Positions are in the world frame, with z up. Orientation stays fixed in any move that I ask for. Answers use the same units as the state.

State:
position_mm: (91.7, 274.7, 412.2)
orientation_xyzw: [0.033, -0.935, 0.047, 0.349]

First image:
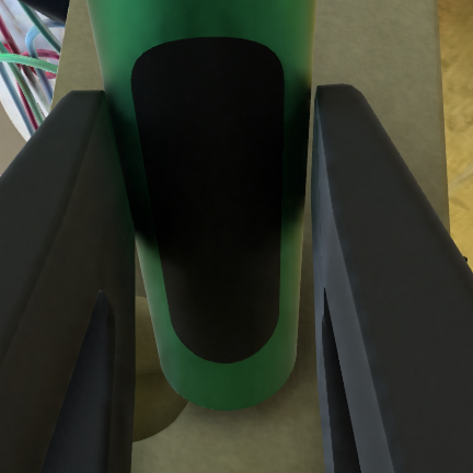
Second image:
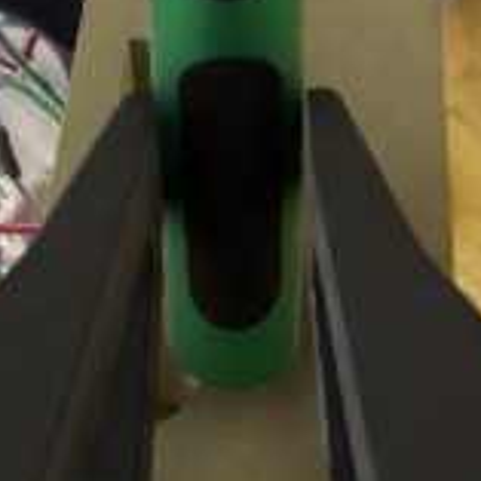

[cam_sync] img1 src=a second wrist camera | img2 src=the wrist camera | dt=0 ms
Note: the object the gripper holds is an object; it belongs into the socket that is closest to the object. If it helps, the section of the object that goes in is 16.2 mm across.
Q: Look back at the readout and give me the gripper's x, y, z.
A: (91.7, 274.7, 412.2)

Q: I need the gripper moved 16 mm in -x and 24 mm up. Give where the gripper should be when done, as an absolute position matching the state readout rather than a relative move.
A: (75.7, 274.7, 436.2)
